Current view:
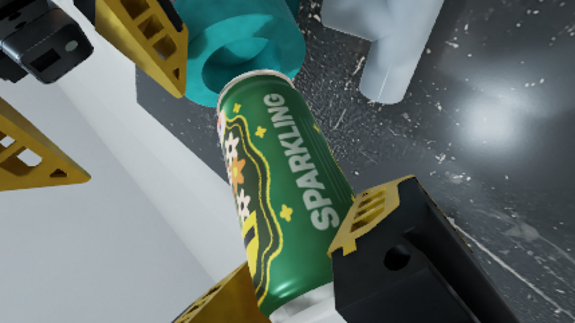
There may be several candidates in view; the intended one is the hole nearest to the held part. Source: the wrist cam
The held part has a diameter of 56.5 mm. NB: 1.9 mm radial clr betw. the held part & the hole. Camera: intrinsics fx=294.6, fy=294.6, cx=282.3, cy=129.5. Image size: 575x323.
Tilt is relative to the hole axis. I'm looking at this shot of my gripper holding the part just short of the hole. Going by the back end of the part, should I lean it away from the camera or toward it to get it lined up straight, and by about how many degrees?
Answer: Away from the camera, 13.5°

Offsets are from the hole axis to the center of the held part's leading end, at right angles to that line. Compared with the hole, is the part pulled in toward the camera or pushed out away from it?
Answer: Pulled in

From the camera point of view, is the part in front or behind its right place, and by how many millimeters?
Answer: In front, 5 mm
